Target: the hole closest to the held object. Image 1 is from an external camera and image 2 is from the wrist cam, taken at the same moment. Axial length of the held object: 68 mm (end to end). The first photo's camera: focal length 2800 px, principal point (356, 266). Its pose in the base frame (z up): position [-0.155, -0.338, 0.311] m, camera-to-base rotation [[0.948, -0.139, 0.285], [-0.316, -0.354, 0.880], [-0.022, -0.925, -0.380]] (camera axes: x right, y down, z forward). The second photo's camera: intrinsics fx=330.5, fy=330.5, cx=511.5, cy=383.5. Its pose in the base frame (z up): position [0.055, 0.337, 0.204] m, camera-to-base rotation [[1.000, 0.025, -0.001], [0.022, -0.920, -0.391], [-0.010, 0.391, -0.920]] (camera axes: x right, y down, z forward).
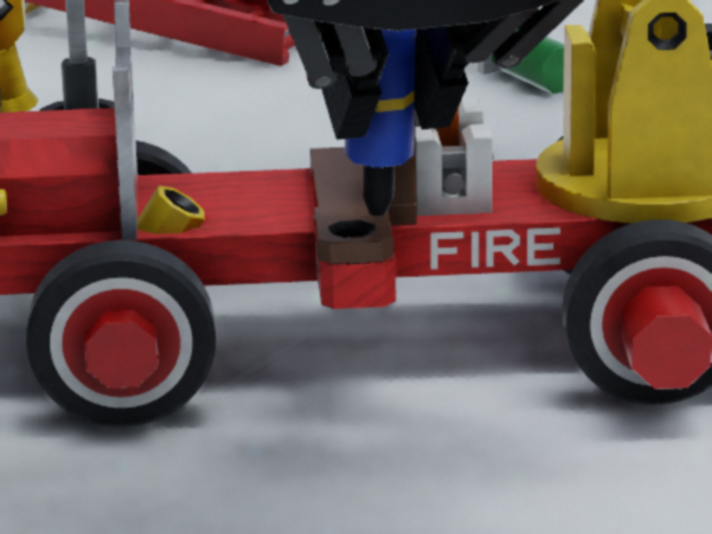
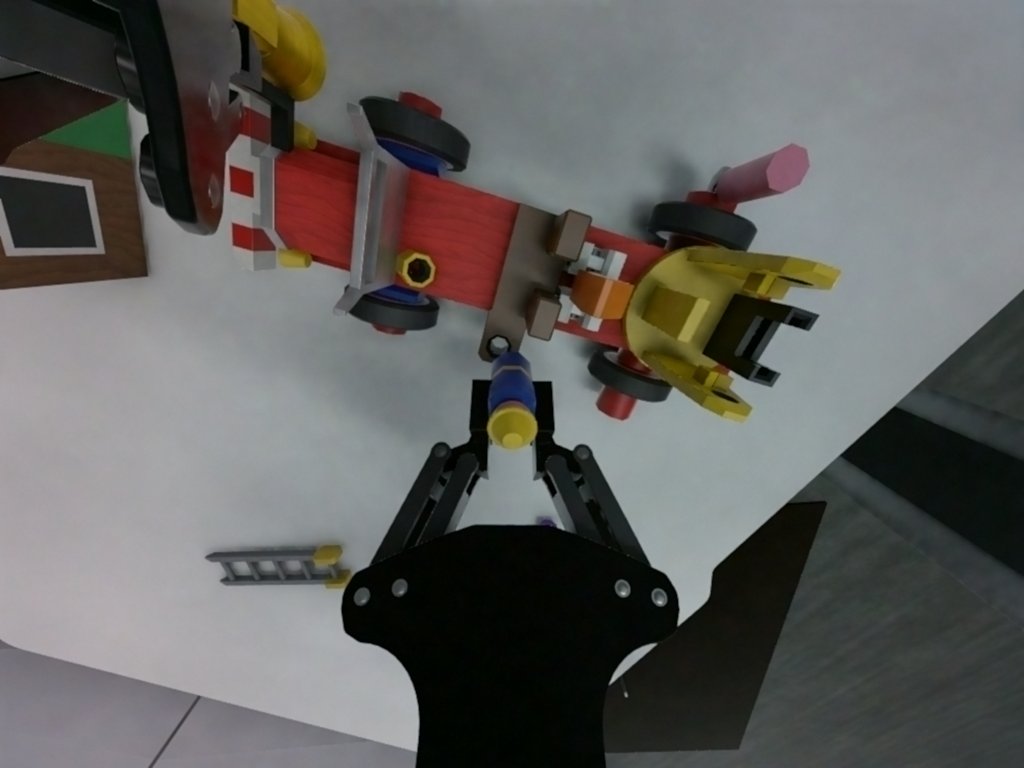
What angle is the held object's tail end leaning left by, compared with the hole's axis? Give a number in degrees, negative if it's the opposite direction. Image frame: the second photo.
-1
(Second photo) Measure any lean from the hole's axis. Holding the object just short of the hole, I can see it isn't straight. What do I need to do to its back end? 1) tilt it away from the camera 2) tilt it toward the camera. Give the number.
2
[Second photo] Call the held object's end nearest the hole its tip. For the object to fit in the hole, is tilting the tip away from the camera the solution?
Yes
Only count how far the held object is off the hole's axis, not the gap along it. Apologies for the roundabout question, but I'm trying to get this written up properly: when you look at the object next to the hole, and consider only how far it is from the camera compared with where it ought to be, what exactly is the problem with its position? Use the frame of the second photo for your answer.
It's too far from the camera
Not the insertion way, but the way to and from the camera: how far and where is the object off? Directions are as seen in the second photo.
2.1 mm too far from the camera
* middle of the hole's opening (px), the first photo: (352, 229)
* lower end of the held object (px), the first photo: (377, 213)
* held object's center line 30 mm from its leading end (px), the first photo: (380, 102)
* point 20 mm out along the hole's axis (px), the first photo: (350, 154)
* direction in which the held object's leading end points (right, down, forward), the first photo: [-0.02, 0.90, 0.43]
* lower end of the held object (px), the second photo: (511, 355)
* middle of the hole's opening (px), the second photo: (498, 347)
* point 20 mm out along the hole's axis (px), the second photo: (496, 360)
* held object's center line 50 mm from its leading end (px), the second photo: (511, 409)
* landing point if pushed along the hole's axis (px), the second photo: (511, 352)
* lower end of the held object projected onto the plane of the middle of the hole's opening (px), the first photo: (378, 229)
